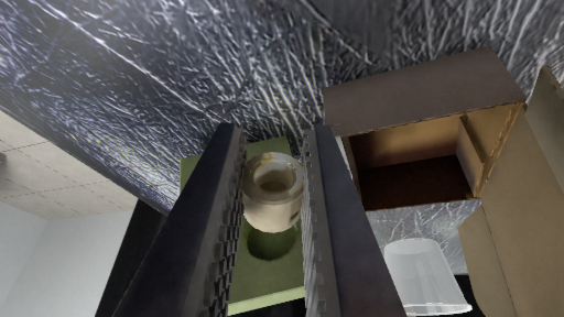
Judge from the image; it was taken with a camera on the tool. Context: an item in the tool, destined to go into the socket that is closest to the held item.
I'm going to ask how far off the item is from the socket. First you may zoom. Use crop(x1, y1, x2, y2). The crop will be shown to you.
crop(180, 147, 350, 317)
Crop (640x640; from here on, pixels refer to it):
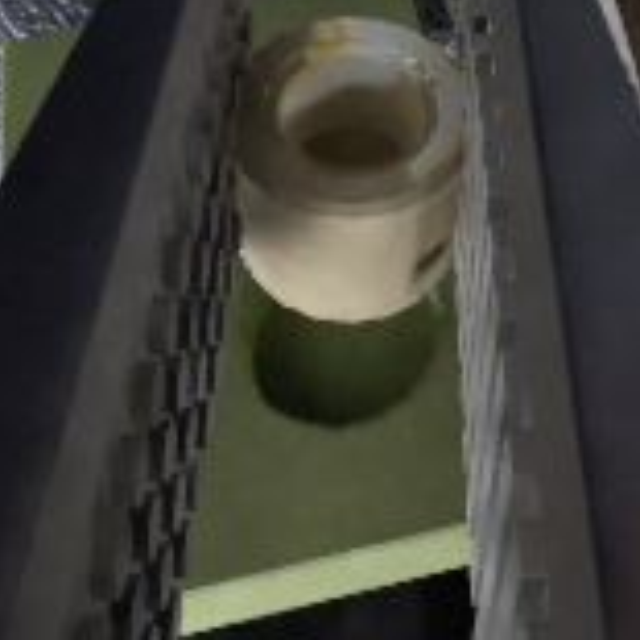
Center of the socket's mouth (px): [337, 319]
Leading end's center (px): [349, 225]
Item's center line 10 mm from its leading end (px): [350, 155]
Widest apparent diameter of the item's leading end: 221 px
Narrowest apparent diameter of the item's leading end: 190 px
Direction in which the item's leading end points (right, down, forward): [-0.03, 0.68, 0.74]
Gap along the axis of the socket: 29.6 mm
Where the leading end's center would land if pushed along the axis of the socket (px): [382, 342]
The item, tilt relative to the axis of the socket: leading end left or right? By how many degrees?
9 deg left
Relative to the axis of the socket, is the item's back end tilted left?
No
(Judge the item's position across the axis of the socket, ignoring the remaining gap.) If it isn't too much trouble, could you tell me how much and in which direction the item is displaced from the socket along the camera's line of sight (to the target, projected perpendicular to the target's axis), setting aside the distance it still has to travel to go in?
4.2 mm toward the camera
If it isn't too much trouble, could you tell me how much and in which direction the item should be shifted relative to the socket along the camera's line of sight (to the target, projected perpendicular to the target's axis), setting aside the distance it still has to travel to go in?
4.2 mm away from the camera
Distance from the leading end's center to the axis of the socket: 5.8 mm
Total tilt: 10 deg
